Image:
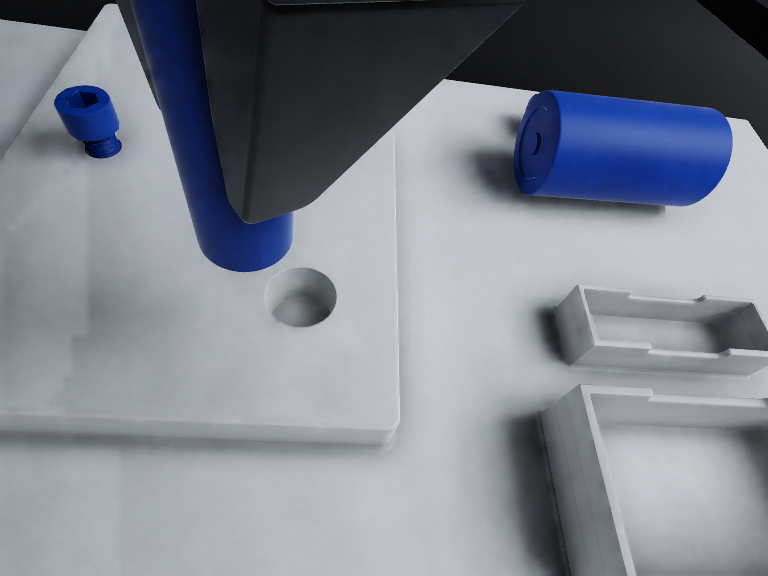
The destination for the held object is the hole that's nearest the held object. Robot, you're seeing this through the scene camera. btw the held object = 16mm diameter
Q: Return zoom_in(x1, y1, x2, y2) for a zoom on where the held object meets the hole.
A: zoom_in(90, 130, 370, 410)
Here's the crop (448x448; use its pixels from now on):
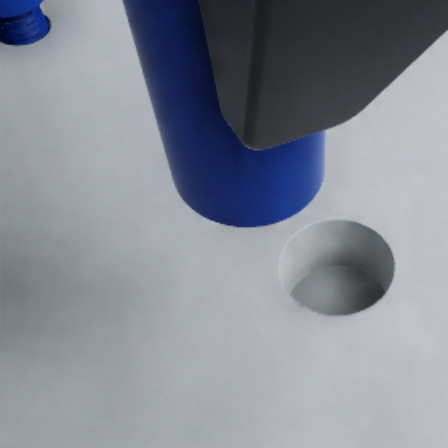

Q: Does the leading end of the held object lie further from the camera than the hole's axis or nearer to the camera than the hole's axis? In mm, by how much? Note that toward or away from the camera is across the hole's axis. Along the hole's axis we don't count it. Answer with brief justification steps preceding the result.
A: Lower end at (250, 167), hole at (337, 265)
Gap along the axis ≈ 29.9 mm
Pushed straight in, it lands at (272, 301)
Its miss has a component of 30.7 px nearer to the camera
Scale that way ≈ 5.86 px/mm
Offset = 30.7 / 5.86 = 5.2 mm
So: nearer, 5.2 mm

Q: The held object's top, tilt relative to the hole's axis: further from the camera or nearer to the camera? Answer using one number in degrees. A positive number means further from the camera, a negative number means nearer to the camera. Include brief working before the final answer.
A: Lower end at (250, 167)
10 mm back along its center line: (242, 106)
If it were straight, that would be at (239, 102)
The difference has a component of 4.0 px nearer to the camera
At about 7.44 px/mm, that's 4.0 / 7.44 = 0.5 mm
Its top leans asin(0.5 / 10) = 3° that way, so its lower end points further from the camera
So: -3

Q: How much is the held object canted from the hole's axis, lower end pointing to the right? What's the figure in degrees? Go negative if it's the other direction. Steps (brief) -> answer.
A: Lower end at (250, 167)
10 mm back along its center line: (242, 106)
If it were straight, that would be at (239, 102)
The difference has a component of 3.1 px to the right
At about 10.62 px/mm, that's 3.1 / 10.62 = 0.3 mm
Its top leans asin(0.3 / 10) = 2° that way, so its lower end points to the left
So: -2

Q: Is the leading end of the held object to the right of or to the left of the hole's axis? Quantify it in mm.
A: left, 9.7 mm

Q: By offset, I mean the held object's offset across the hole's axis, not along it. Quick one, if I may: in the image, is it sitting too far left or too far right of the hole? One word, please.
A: left
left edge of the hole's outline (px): (279, 270)
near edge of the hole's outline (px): (343, 314)
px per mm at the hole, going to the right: 6.8
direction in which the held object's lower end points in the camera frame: [-0.18, 0.50, 0.85]
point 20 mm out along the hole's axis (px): (336, 181)
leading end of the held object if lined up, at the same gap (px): (335, 128)
